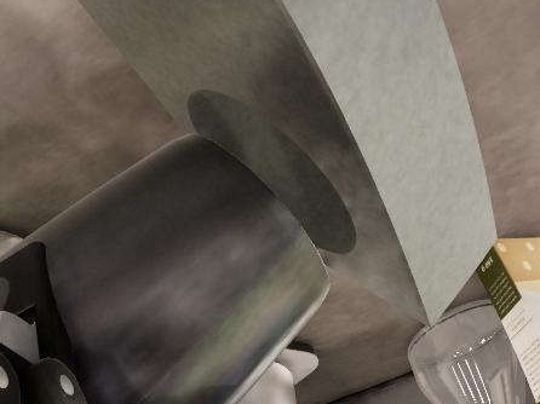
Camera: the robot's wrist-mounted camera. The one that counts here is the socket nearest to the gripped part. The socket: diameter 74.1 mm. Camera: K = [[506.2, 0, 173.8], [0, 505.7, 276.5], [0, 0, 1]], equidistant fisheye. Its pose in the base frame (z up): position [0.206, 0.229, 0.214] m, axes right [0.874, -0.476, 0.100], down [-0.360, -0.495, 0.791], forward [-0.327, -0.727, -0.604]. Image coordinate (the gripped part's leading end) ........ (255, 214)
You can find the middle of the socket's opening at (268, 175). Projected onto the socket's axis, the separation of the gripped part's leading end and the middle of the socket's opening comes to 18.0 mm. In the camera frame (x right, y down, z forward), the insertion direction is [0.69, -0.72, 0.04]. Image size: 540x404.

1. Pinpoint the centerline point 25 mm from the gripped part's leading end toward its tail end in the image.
(189, 273)
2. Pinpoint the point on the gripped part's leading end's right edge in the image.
(324, 293)
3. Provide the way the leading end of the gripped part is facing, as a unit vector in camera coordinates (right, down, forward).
[0.74, -0.67, 0.02]
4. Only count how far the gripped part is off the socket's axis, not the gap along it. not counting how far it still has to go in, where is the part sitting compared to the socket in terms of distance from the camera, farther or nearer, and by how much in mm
nearer, 22.2 mm
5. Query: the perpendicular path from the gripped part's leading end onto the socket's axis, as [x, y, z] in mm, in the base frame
[-10.0, -12.6, -16.3]
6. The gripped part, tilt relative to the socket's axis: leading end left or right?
right
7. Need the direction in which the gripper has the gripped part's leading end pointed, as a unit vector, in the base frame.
[0.88, -0.04, -0.47]
